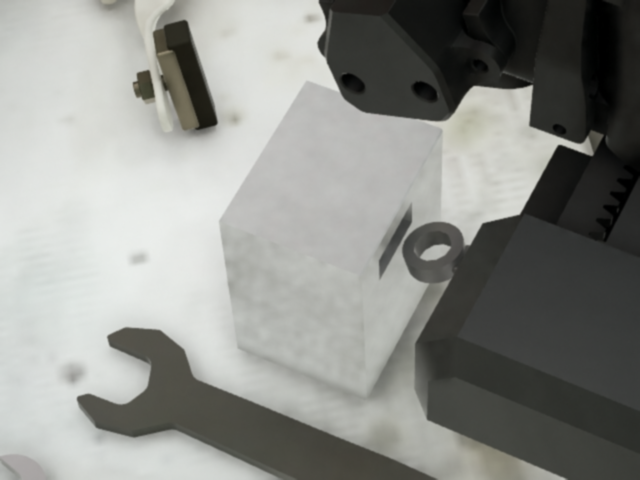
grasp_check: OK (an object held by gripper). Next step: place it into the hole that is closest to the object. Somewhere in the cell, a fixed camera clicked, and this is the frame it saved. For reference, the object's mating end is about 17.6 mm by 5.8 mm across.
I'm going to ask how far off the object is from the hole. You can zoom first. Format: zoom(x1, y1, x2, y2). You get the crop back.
zoom(340, 180, 500, 340)
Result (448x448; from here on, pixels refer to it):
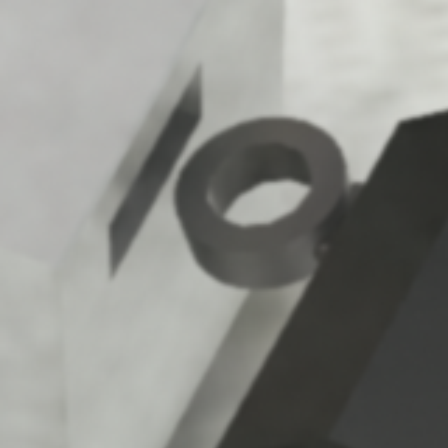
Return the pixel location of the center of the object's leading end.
[190, 185]
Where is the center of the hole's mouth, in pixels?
[156, 170]
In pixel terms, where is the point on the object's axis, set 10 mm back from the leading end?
[277, 204]
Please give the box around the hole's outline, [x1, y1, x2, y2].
[109, 60, 201, 281]
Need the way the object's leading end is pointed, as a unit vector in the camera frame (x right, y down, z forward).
[-0.84, -0.18, 0.50]
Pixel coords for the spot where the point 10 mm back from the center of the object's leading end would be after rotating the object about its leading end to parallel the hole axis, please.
[281, 220]
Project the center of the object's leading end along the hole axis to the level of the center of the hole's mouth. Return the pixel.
[154, 172]
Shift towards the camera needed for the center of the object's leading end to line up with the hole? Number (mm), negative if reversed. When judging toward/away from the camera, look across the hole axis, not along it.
-0.3
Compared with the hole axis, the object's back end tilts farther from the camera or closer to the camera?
Closer
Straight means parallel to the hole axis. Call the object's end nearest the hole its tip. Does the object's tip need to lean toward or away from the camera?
It needs to lean toward the camera.
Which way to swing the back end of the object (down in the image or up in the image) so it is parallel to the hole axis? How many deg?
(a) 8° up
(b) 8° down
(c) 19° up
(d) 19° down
b
